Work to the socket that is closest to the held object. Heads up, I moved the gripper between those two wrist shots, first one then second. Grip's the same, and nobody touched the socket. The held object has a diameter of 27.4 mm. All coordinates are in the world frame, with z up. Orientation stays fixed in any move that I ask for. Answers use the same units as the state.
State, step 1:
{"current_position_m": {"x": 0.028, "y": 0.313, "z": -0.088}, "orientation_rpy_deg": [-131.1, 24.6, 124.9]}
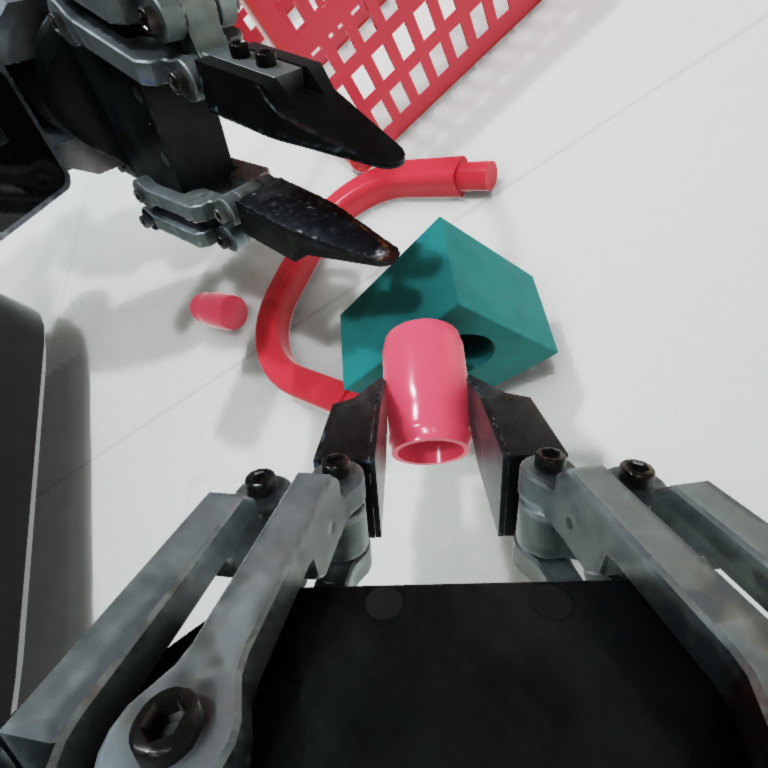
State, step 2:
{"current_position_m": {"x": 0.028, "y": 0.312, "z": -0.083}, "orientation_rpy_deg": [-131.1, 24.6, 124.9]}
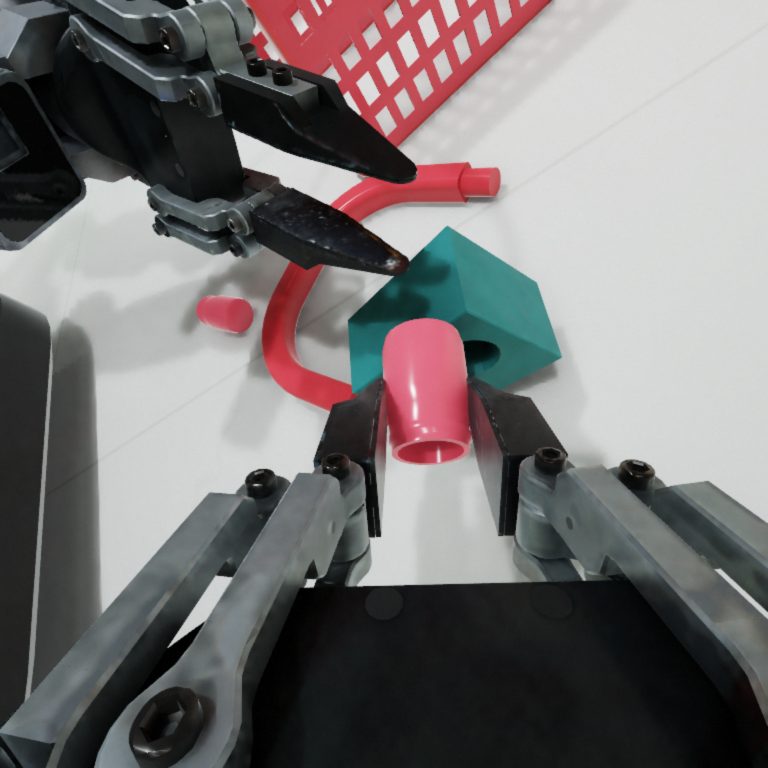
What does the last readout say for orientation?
[-131.1, 24.6, 124.9]
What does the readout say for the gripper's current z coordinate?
-0.083
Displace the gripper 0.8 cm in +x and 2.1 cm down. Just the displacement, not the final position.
{"x": 0.008, "y": 0.000, "z": -0.021}
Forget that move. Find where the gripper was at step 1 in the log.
{"x": 0.028, "y": 0.313, "z": -0.088}
